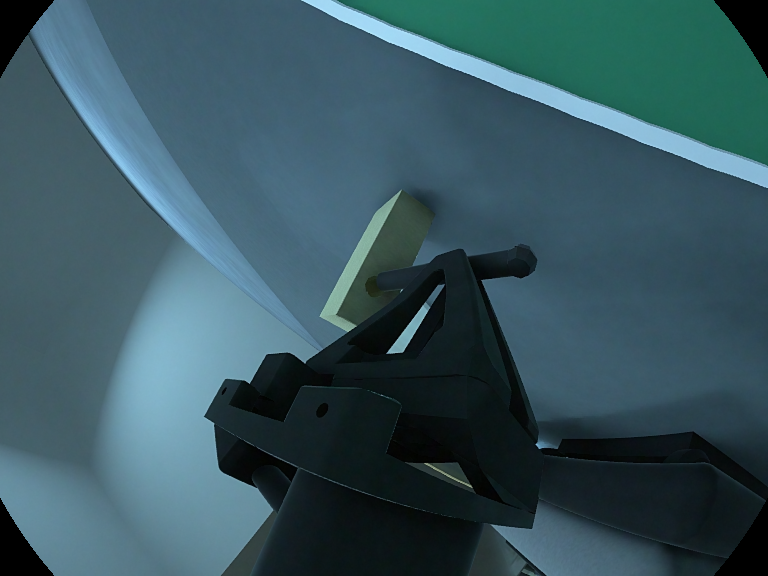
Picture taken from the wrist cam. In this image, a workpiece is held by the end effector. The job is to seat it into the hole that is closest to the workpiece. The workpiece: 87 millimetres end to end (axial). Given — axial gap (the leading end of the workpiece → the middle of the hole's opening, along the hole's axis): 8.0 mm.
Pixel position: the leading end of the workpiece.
[383, 281]
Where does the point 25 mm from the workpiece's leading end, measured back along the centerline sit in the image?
[417, 276]
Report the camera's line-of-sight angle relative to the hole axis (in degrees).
23 deg
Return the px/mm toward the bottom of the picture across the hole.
1.7
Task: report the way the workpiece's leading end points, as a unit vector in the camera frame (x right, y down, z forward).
[-0.68, 0.09, 0.73]
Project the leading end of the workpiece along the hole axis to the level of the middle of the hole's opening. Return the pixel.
[378, 283]
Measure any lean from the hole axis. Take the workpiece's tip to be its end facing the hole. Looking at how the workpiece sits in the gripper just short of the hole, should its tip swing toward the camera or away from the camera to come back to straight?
Its tip should swing 18° away from the camera.
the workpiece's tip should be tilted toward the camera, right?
no
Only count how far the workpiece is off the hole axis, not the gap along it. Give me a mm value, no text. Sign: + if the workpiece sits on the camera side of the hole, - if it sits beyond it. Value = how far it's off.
-2.2
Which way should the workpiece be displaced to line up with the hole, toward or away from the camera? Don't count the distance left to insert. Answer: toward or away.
toward
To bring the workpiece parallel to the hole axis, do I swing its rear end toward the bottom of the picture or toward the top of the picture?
Up
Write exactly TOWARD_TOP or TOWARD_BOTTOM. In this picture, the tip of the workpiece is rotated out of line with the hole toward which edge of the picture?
TOWARD_TOP
